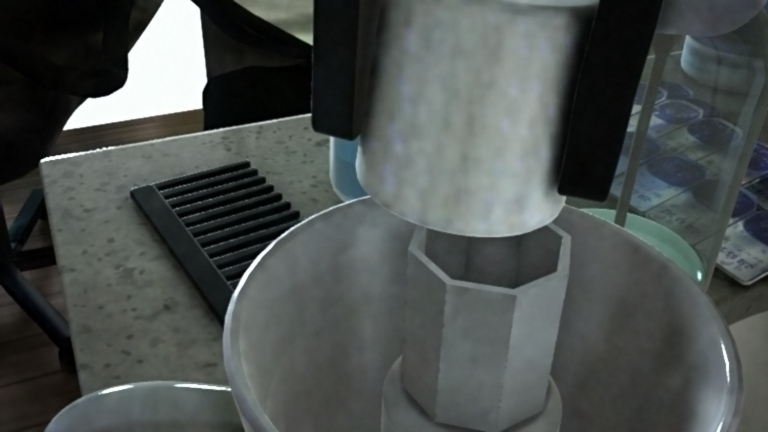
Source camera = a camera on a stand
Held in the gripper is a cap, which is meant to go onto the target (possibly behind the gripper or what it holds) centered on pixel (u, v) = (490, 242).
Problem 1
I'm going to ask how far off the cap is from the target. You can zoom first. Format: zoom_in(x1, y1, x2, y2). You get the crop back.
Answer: zoom_in(240, 0, 640, 400)
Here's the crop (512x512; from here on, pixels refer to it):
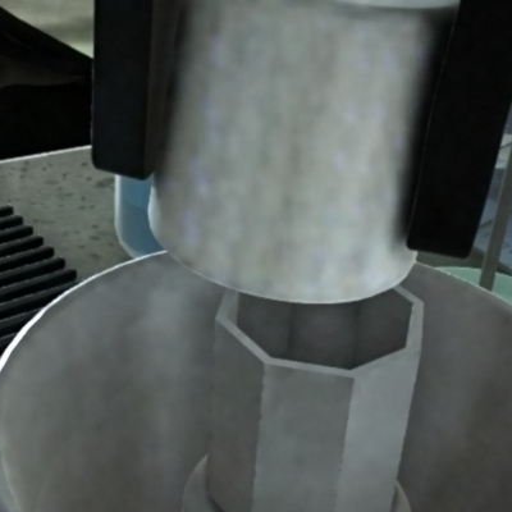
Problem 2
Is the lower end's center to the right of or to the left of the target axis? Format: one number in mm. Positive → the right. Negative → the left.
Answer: -6.4
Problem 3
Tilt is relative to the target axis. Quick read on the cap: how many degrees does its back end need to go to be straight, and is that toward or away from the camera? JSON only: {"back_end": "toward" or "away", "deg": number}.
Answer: {"back_end": "toward", "deg": 6}
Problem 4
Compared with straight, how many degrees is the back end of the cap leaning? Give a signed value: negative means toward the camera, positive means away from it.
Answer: +6°
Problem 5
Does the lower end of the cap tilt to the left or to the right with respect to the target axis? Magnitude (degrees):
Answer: left, 5 degrees
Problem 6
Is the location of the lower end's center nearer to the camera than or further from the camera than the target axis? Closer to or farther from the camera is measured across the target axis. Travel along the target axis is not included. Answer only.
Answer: nearer
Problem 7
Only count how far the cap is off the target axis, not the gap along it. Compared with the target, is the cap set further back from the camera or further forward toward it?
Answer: Further forward
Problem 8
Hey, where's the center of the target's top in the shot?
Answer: (321, 310)
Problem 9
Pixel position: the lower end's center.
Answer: (278, 242)
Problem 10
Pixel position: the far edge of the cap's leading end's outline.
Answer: (285, 192)
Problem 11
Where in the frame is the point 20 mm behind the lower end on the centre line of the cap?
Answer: (307, 93)
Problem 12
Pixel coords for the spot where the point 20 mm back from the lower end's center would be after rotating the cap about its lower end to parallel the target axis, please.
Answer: (291, 97)
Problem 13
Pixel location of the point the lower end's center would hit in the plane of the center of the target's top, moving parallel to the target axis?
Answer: (272, 310)
